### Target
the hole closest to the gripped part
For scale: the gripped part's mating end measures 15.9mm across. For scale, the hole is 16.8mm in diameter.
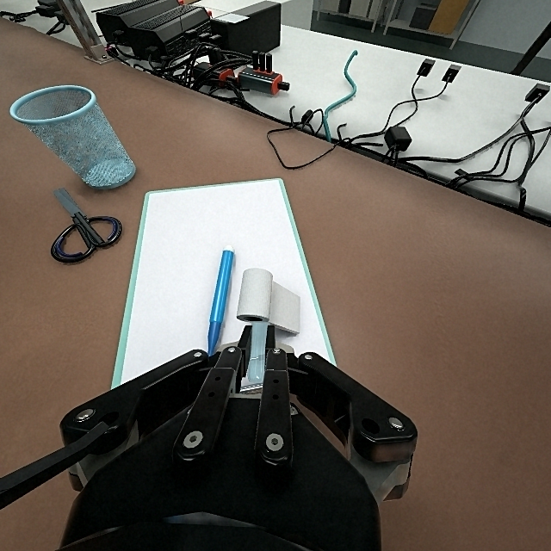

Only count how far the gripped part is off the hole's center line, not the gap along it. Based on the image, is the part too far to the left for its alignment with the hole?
No
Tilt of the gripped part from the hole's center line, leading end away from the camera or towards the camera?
towards
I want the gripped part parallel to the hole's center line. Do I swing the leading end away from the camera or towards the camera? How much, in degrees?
8° away
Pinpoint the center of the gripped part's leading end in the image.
[261, 322]
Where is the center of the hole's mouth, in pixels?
[252, 319]
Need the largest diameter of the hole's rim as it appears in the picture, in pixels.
20
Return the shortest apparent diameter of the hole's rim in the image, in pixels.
5
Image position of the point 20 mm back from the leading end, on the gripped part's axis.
[259, 347]
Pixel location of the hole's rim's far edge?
[252, 321]
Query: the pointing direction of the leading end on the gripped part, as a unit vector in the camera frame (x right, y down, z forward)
[0.05, -0.95, 0.32]
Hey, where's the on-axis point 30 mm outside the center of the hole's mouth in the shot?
[248, 356]
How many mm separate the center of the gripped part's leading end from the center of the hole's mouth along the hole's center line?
2.0 mm
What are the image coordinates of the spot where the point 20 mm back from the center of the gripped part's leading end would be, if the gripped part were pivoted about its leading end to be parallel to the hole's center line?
[258, 347]
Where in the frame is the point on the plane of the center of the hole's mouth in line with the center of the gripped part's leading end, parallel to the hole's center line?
[261, 319]
